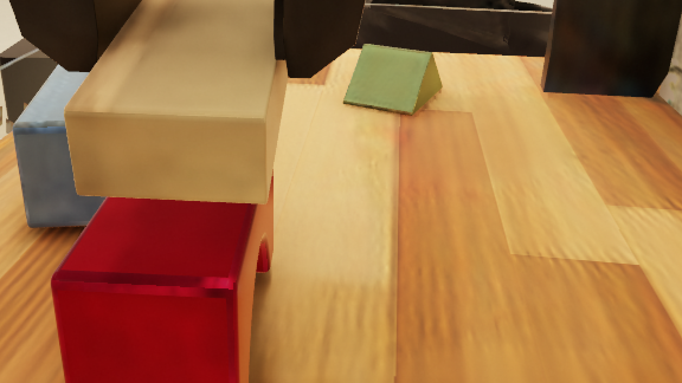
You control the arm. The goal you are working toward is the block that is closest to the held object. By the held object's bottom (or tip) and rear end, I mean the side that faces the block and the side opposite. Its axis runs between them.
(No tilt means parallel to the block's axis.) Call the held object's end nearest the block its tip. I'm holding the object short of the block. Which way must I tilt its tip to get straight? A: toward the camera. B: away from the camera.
A
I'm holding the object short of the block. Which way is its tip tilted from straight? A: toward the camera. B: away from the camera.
B
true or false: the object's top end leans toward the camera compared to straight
true
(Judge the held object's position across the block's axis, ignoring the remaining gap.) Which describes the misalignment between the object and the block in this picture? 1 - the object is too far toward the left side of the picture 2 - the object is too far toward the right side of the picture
2
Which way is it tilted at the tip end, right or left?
right
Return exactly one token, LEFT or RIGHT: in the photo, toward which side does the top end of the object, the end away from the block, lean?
LEFT
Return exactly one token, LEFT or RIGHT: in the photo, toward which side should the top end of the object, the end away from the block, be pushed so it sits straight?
RIGHT
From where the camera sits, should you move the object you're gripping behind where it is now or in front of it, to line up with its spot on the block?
Behind
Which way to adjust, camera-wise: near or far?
Far.
